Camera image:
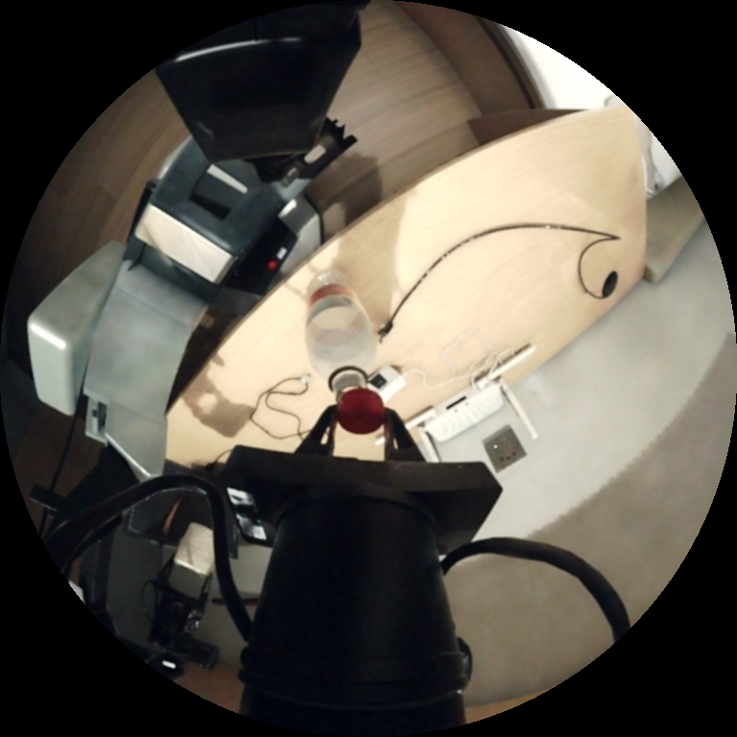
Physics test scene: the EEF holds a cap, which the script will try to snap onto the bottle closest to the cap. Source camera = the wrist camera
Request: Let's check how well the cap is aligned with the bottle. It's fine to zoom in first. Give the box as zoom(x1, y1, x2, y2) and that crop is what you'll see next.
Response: zoom(310, 330, 420, 440)
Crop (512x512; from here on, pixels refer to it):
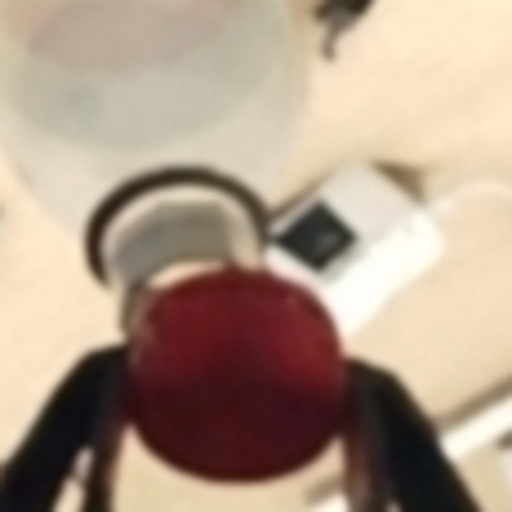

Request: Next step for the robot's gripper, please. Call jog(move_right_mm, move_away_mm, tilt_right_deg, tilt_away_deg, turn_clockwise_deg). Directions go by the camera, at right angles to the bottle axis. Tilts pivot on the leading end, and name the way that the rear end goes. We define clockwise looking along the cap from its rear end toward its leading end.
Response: jog(-5.8, 10.4, 12, 3, 0)
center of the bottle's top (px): [192, 310]
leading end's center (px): [238, 340]
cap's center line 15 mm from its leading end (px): [234, 421]
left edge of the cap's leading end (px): [135, 347]
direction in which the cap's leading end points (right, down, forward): [0.01, -0.65, 0.76]
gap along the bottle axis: 16.6 mm
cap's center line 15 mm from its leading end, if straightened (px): [258, 422]
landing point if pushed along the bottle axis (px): [218, 260]
